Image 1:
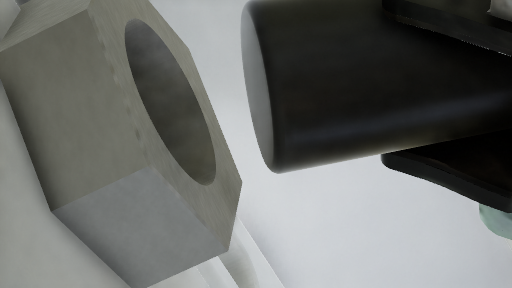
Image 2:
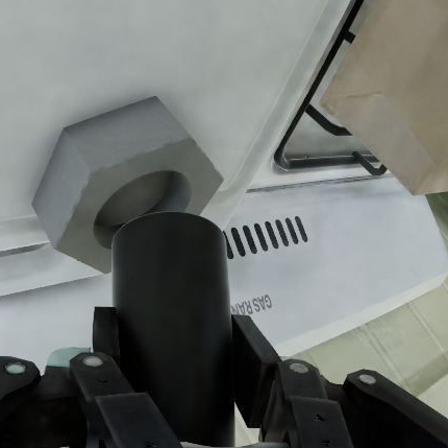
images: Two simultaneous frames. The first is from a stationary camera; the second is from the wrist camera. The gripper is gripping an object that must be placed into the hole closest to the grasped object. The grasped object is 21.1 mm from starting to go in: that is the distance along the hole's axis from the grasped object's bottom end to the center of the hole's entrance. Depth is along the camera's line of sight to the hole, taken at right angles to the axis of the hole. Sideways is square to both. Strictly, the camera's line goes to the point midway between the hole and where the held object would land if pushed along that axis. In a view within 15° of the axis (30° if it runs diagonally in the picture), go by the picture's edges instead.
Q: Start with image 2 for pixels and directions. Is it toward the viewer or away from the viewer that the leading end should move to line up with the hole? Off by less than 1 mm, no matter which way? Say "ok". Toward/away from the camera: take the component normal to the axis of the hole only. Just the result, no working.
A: Away
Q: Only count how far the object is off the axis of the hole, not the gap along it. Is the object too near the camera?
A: Yes
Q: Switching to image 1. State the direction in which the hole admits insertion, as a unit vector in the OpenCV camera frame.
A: [-0.88, 0.41, 0.24]
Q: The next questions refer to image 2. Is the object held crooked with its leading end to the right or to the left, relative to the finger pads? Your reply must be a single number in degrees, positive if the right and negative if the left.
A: 0.1
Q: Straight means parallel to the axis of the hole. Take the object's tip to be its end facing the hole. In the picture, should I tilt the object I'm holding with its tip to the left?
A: Yes
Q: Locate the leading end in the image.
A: [168, 242]
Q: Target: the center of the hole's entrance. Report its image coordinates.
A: [143, 212]
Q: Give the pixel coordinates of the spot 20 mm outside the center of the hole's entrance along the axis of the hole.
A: [168, 250]
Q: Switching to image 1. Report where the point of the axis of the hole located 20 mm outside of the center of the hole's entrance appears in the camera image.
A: [245, 66]
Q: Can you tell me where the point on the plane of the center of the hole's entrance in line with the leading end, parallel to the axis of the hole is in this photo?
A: [177, 125]
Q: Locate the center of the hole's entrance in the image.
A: [171, 101]
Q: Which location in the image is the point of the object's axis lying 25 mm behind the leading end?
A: [360, 71]
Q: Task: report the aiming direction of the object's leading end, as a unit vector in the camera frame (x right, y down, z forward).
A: [-0.98, 0.16, -0.13]
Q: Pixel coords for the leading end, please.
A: [256, 87]
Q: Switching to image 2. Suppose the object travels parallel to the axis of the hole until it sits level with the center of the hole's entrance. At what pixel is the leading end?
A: [141, 201]
